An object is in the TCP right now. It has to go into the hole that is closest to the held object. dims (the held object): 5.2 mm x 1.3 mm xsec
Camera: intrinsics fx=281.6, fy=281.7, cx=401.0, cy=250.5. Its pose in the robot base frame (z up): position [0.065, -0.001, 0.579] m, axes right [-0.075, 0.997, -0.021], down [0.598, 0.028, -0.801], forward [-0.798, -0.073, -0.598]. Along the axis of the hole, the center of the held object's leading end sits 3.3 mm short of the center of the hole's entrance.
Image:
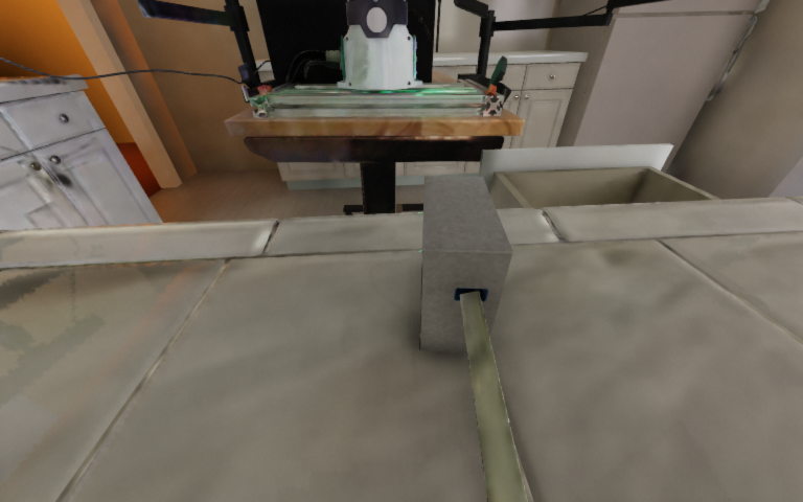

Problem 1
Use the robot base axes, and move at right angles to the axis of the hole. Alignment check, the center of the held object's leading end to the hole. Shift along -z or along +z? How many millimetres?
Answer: -z, 4 mm

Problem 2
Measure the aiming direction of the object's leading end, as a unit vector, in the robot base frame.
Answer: [-0.99, 0.01, -0.10]

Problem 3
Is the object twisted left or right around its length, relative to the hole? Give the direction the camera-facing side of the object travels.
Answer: left

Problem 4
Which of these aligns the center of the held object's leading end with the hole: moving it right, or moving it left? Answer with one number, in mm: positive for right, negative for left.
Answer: 0

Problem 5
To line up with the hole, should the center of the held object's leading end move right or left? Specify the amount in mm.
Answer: 0 mm

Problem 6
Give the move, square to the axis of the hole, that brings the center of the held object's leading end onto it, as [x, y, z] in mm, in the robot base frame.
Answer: [0.0, 1.2, -3.5]

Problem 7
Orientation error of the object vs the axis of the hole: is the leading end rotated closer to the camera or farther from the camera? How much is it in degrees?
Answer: farther, 6 deg

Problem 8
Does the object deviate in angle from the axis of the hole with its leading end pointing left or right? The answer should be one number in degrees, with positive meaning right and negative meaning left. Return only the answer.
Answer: -1

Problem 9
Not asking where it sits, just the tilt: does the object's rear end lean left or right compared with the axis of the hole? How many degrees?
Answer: right, 1 deg

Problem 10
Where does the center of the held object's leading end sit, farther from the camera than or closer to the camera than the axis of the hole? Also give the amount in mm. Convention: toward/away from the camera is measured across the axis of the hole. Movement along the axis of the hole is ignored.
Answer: closer, 4 mm

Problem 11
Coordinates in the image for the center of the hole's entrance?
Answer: (470, 294)

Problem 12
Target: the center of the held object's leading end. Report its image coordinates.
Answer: (469, 294)

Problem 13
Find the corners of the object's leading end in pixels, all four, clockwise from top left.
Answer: (459, 294), (478, 290), (479, 294), (460, 298)

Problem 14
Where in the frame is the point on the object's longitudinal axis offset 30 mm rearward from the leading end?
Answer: (489, 403)

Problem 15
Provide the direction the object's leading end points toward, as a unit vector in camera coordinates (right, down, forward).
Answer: [0.09, -0.51, 0.85]

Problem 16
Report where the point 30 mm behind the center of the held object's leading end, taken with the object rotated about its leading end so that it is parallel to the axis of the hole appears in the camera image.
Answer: (488, 412)

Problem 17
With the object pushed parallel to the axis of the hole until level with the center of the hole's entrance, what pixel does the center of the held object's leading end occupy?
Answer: (468, 285)
